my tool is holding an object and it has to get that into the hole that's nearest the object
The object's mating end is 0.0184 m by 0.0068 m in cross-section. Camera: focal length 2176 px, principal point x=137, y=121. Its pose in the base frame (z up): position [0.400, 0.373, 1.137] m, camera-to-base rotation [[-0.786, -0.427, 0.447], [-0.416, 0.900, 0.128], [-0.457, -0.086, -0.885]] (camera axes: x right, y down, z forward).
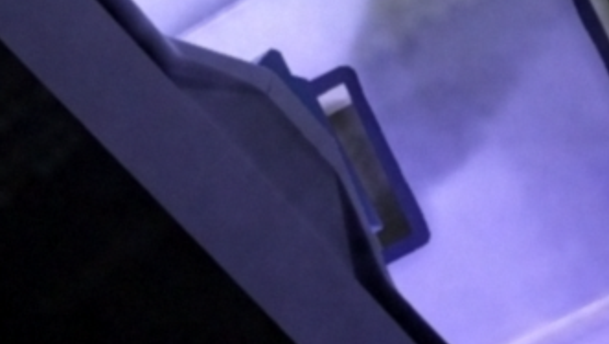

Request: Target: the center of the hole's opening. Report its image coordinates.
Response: x=350, y=171
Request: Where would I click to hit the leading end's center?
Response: x=319, y=167
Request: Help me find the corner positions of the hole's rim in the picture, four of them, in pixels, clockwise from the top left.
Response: x=288, y=110, x=343, y=79, x=414, y=233, x=356, y=263
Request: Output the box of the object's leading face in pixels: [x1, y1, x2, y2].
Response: [256, 77, 384, 257]
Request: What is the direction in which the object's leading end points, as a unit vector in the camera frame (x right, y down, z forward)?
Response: [0.45, 0.08, 0.89]
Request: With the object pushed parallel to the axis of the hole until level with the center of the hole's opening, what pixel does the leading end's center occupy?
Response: x=363, y=175
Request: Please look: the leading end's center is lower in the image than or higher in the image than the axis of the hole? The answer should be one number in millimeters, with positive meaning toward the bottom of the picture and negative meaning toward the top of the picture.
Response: +0.2
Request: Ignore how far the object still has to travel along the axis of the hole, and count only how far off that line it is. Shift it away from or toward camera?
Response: Away
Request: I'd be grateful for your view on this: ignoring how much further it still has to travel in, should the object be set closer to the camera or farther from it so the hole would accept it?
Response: farther
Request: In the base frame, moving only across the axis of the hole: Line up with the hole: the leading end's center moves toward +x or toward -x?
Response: +x
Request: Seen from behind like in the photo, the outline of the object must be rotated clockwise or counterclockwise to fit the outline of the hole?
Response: clockwise
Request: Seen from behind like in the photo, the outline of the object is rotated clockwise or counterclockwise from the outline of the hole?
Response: counterclockwise
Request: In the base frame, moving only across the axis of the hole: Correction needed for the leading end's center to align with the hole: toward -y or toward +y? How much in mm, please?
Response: 0.3 mm +y
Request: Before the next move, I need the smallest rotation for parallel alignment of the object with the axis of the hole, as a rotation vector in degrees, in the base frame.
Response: [0, 1, 0]
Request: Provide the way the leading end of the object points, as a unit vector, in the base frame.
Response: [0.01, 0.00, -1.00]
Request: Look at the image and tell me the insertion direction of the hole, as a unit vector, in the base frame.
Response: [0.00, 0.00, -1.00]
